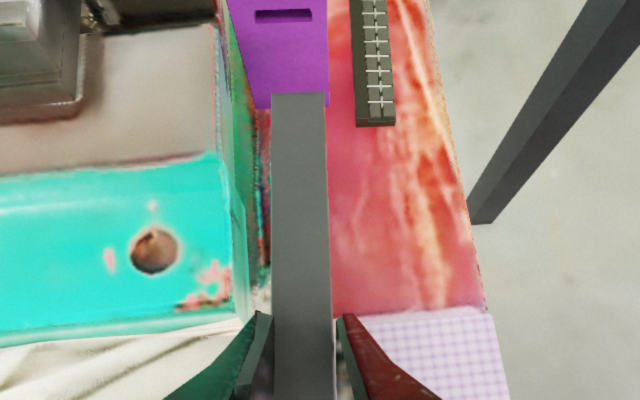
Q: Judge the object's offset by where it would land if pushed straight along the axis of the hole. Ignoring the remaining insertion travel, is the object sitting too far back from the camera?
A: Yes.

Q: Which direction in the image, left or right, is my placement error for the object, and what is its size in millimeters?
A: Right, 4.8 mm

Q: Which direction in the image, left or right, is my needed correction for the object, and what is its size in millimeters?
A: Left, 4.8 mm
